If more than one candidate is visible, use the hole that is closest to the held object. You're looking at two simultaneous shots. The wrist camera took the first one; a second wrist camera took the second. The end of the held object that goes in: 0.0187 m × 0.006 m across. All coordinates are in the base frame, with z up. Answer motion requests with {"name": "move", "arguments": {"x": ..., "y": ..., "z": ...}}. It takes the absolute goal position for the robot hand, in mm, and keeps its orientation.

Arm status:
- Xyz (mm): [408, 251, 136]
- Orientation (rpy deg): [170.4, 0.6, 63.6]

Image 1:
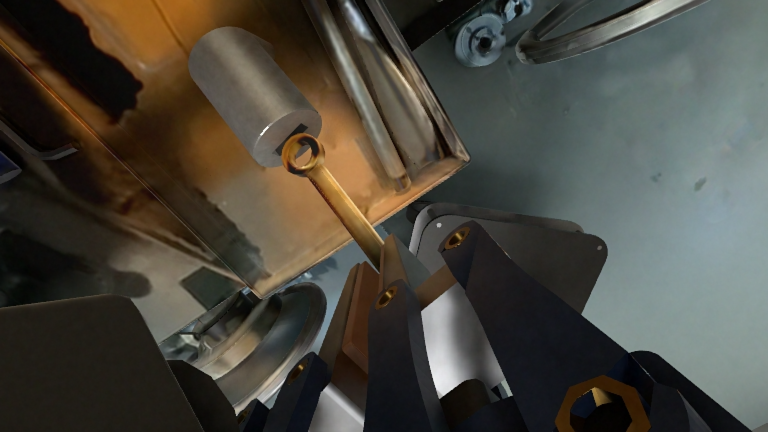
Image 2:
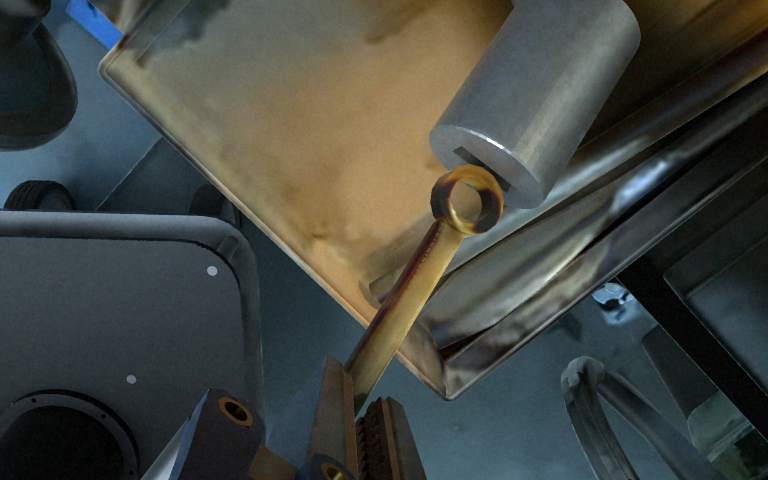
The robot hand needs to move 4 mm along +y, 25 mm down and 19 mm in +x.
{"name": "move", "arguments": {"x": 427, "y": 255, "z": 111}}
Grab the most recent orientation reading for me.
[170.4, 0.6, 63.6]
